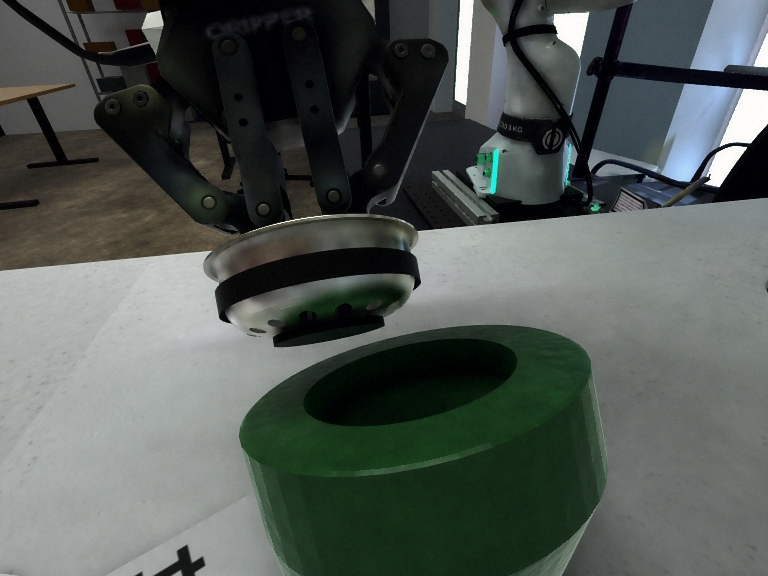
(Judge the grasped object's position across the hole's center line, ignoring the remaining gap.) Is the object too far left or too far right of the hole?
left
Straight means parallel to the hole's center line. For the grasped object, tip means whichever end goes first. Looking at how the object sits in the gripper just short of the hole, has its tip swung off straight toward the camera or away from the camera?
Its tip has swung 17° toward the camera.
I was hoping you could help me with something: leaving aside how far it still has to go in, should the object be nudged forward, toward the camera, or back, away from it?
forward
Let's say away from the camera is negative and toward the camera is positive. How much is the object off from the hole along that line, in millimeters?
-8.9 mm
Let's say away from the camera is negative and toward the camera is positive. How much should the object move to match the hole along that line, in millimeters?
+8.9 mm
